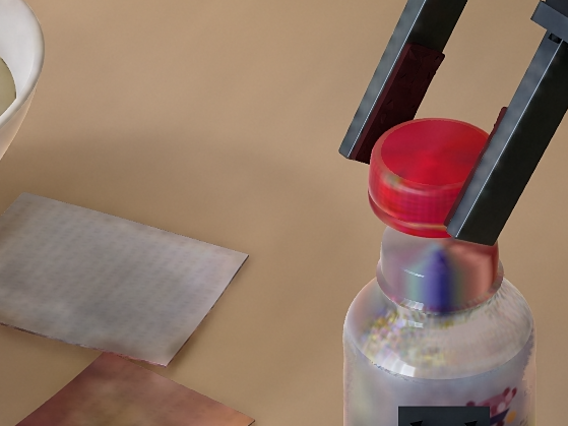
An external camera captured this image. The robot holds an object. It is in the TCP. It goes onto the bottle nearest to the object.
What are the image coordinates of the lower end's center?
[435, 197]
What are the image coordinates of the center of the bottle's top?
[439, 239]
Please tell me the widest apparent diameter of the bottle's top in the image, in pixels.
117 px
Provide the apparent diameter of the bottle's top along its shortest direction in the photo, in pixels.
69 px
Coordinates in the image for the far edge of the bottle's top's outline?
[439, 205]
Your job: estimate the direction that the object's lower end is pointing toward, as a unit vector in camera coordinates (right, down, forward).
[0.01, 0.80, 0.59]
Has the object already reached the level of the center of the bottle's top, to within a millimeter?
No
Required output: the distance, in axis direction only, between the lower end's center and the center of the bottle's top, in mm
16.5 mm
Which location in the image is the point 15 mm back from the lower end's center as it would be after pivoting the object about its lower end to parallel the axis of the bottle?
[435, 157]
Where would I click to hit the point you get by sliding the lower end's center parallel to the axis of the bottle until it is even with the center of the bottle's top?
[435, 241]
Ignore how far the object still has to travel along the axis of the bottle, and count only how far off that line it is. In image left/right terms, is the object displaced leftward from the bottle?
Yes
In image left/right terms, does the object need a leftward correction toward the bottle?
No
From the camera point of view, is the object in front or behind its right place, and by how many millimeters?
In front, 0.9 mm
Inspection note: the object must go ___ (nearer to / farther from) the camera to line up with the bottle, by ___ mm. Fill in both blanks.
Farther from, 0.9 mm
